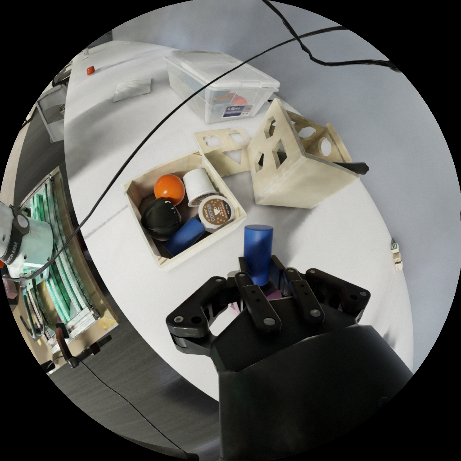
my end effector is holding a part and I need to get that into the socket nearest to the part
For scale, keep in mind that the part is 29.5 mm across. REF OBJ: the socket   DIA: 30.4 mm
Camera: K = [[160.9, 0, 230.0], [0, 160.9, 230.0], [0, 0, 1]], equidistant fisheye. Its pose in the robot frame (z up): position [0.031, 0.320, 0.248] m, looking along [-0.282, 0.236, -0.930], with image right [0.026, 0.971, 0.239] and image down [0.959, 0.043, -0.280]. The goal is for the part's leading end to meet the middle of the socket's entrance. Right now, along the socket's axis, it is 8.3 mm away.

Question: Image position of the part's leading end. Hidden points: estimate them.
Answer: (255, 279)

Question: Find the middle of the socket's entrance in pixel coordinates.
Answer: (256, 286)

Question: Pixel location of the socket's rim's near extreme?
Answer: (258, 294)

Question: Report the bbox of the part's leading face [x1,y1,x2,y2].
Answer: [242, 273, 268, 286]

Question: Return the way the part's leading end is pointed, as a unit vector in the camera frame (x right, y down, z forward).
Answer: [-0.01, 0.98, 0.22]

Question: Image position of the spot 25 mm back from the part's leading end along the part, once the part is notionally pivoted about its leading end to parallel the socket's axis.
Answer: (251, 259)

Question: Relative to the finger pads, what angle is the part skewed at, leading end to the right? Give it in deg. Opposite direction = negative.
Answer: -2

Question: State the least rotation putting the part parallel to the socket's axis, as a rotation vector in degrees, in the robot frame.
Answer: [7, -5, 12]

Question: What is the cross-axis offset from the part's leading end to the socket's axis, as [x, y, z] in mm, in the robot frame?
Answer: [0.9, -0.8, 1.5]

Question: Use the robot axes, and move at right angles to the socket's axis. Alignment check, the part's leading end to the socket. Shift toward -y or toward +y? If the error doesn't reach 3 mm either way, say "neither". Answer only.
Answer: neither

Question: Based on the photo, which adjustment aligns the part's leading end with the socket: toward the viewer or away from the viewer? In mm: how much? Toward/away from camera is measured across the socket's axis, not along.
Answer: 2 mm toward

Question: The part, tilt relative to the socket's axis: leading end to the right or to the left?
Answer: Left

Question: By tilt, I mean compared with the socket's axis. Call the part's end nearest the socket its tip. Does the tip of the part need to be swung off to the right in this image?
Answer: Yes.
